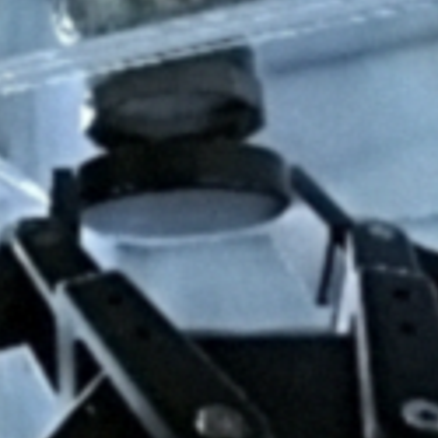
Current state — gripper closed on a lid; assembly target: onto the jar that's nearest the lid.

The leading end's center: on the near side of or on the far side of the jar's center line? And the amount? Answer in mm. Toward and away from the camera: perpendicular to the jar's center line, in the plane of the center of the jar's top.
Unclear from this view: somewhere between 12 mm to the near side and 0 mm. I'd look again from closer, or from another side.

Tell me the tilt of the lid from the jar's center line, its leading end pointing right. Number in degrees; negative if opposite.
-0.5

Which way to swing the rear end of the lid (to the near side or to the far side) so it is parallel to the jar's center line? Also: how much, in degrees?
0.5° to the near side
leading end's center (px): (176, 175)
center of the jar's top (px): (174, 130)
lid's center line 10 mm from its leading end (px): (178, 210)
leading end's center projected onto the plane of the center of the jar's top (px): (173, 127)
